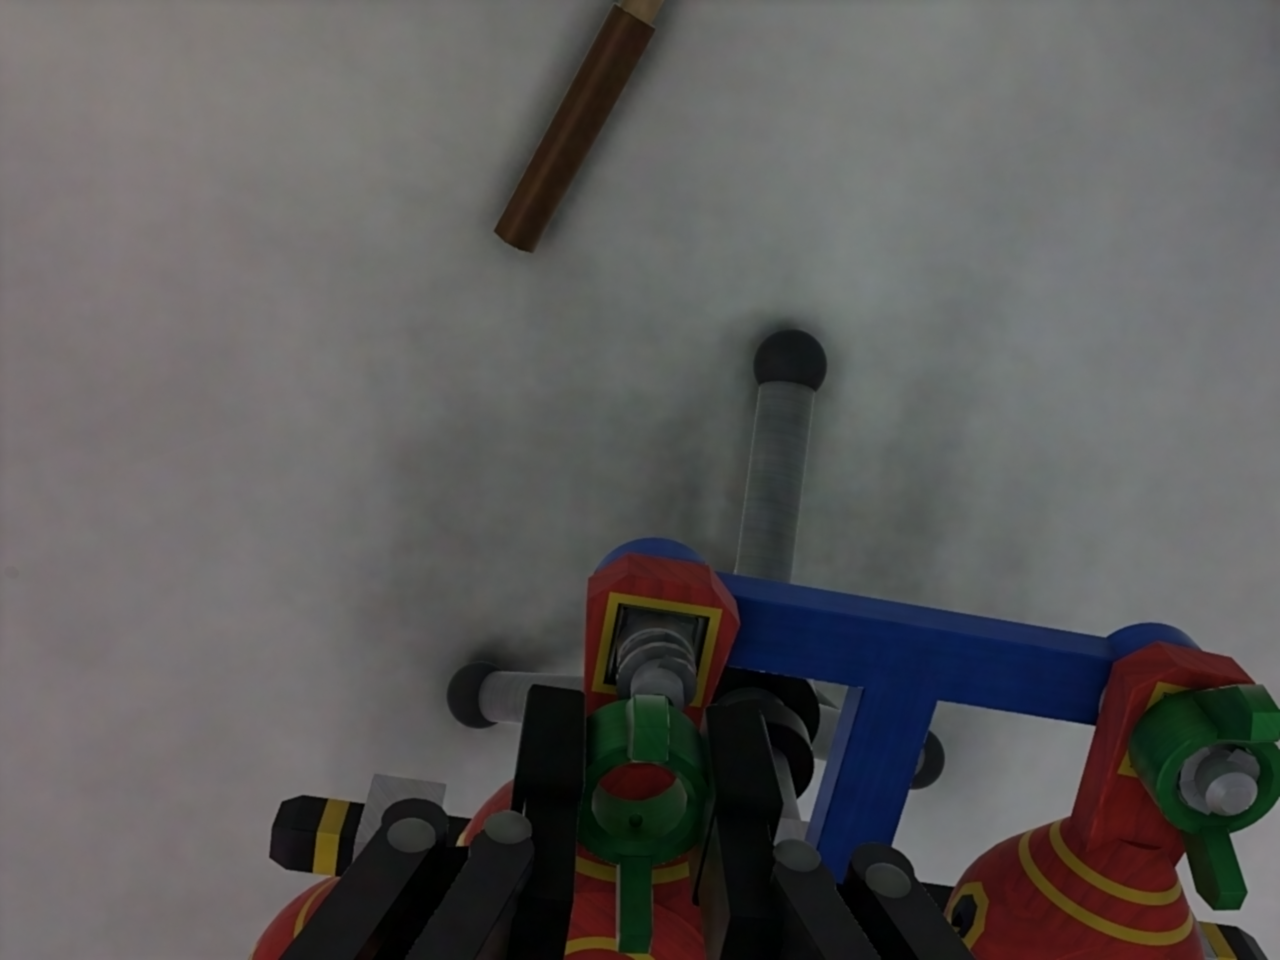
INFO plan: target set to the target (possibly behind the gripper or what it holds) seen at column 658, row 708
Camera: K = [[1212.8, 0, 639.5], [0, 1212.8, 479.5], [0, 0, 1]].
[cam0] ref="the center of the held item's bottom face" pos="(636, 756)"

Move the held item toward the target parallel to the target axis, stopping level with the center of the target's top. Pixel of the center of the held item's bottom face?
(635, 741)
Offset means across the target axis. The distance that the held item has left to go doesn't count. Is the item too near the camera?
No
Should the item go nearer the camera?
Yes
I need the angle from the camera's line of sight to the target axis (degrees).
33.9°
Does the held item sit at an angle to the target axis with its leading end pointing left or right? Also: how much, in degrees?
Left, 0.8°
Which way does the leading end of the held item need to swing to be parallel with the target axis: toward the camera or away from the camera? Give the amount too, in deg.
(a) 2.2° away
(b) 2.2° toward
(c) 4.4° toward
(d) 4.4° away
b
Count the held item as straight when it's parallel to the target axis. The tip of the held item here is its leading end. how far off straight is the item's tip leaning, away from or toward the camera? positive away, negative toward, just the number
+2.2°
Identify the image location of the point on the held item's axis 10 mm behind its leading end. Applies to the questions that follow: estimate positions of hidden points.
(639, 803)
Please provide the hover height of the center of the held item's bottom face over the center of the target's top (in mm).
3.4 mm
